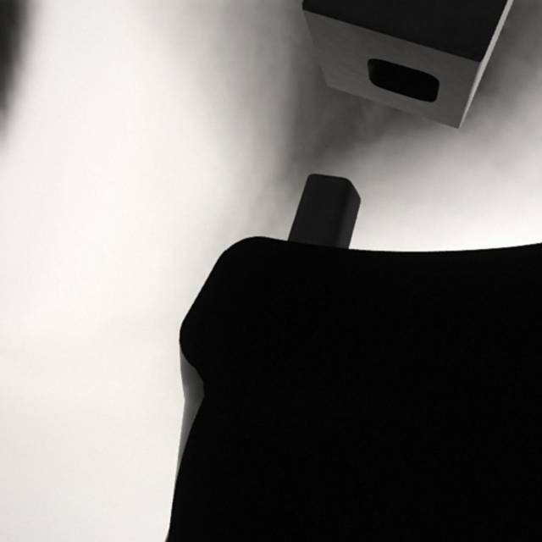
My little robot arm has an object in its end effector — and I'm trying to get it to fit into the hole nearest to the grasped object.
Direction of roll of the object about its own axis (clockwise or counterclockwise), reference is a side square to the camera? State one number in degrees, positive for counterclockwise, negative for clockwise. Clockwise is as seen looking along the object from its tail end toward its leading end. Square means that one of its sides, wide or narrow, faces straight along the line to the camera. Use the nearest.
22

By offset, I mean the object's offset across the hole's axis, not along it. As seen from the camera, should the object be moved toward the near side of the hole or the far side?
near

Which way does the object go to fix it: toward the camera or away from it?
Toward the camera, 9.2 mm.

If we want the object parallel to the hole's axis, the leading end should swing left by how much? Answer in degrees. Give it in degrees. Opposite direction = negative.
-6

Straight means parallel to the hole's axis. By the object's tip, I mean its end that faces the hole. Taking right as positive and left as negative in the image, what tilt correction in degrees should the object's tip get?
6°

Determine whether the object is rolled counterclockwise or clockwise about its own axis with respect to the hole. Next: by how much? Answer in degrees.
counterclockwise, 13°

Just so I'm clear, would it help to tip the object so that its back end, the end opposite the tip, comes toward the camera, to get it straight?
No

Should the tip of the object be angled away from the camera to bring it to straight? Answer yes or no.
no

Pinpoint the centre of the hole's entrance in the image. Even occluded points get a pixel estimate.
(402, 81)

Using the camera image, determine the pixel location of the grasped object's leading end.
(336, 184)

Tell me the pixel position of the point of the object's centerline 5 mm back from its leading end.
(328, 211)

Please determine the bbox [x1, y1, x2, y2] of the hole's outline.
[367, 58, 439, 102]

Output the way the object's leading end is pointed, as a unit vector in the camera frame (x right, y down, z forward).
[0.29, -0.95, 0.11]

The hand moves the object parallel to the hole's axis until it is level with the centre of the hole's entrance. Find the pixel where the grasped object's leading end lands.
(374, 91)
